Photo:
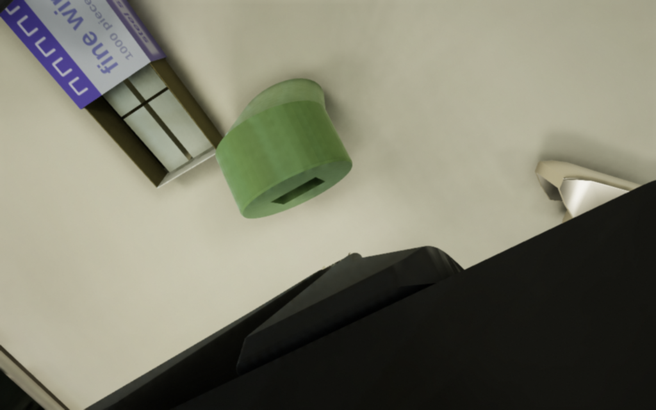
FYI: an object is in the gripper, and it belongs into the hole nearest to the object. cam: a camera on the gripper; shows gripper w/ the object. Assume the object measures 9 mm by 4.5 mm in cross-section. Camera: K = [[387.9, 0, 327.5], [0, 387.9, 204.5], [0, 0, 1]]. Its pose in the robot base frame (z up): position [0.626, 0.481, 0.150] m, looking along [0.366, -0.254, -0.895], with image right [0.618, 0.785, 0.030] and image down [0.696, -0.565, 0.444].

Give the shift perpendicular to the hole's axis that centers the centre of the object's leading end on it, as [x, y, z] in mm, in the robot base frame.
[-2.3, 0.5, 3.5]

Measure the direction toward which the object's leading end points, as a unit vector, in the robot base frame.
[-0.92, 0.12, -0.38]

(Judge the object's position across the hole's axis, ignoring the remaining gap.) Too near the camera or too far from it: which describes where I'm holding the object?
Too far from it.

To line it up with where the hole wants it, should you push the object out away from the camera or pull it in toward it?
Pull in

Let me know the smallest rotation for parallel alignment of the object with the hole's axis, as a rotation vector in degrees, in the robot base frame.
[-1, -11, 0]

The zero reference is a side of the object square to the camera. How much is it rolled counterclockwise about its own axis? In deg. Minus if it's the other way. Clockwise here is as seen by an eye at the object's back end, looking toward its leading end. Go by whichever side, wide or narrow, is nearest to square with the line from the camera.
13

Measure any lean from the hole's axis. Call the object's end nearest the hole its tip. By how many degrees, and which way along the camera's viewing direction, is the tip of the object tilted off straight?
11° toward the camera

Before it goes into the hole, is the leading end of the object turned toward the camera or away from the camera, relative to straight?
toward

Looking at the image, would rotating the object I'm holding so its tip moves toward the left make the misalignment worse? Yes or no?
Yes

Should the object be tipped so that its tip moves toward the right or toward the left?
Its tip should move toward the right.

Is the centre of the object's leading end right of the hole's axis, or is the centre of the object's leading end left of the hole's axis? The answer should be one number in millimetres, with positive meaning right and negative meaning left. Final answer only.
0.9

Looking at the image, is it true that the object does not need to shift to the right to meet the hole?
Yes

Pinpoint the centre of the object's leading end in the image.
[335, 261]

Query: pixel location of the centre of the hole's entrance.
[298, 191]

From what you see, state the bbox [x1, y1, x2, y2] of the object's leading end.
[320, 252, 350, 270]

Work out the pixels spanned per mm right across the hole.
3.6

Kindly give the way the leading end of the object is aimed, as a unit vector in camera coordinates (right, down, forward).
[-0.48, -0.87, -0.02]

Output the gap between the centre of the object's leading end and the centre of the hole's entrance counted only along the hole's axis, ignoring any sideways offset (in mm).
21.8 mm
